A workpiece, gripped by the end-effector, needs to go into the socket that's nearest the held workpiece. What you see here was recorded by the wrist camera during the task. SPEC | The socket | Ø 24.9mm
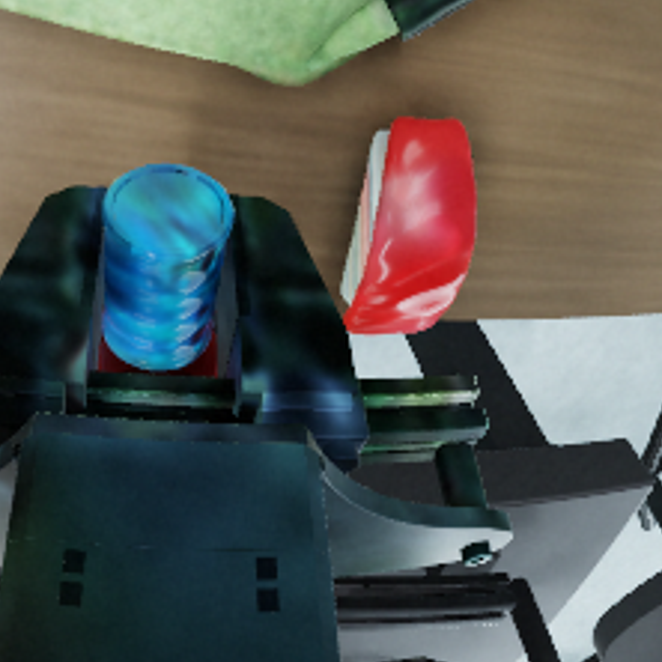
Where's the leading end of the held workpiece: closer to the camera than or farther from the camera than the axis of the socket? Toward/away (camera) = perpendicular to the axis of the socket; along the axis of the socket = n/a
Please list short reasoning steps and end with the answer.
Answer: Leading end at (157, 326), socket at (163, 357)
Gap along the axis ≈ 1.4 mm
Pushed straight in, it lands at (156, 330)
Its miss has a component of 27.1 px farther from the camera
Scale that way ≈ 4.01 px/mm
Offset = 27.1 / 4.01 = 6.8 mm
=> Farther
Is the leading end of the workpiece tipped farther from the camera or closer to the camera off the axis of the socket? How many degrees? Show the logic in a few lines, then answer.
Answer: Leading end at (157, 326)
30 mm back along its center line: (166, 226)
If it were straight, that would be at (168, 224)
The difference has a component of 2.4 px closer to the camera
At about 4.11 px/mm, that's 2.4 / 4.11 = 0.6 mm
Its rear end leans asin(0.6 / 30) = 1° that way, so its leading end points farther from the camera
=> 1° farther
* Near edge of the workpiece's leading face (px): (151, 372)
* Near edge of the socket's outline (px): (157, 411)
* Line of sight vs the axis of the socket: 34°
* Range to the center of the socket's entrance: 14.9 cm
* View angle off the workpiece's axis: 35°
